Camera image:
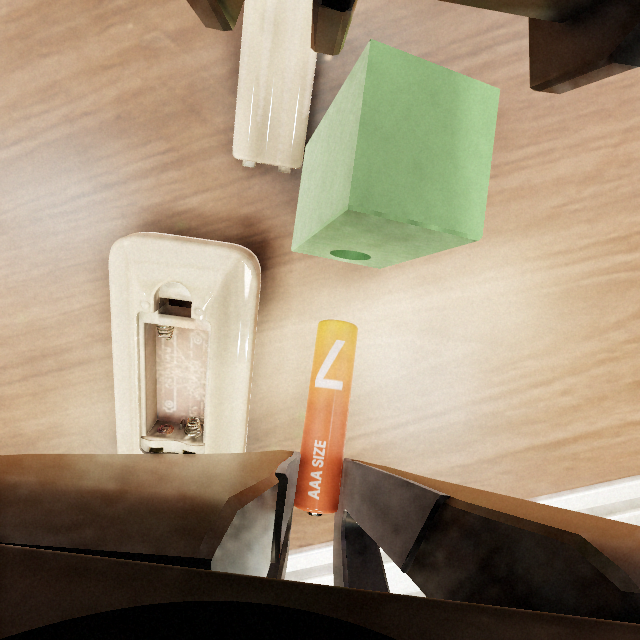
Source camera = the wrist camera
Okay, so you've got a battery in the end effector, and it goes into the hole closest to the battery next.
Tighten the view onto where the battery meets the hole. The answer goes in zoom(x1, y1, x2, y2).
zoom(230, 140, 540, 450)
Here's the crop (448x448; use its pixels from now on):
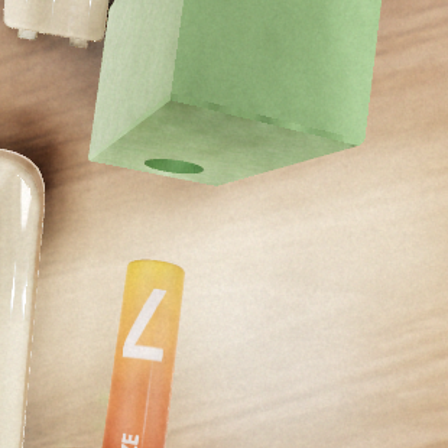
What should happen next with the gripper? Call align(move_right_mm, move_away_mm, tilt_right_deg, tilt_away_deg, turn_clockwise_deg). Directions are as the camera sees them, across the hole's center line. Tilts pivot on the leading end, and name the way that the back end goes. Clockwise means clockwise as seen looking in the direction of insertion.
align(0.7, 2.9, -1, 12, 0)
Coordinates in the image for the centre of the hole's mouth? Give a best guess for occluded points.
(173, 166)
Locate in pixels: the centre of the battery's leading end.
(156, 266)
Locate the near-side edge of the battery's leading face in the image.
(157, 259)
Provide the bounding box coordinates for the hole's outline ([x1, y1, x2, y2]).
[143, 158, 204, 173]
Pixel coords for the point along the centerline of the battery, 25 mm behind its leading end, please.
(137, 414)
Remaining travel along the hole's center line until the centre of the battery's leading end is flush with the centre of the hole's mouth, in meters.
0.018 m
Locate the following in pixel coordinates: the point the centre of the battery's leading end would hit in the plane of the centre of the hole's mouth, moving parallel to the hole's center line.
(170, 162)
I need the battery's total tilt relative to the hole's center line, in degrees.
12°
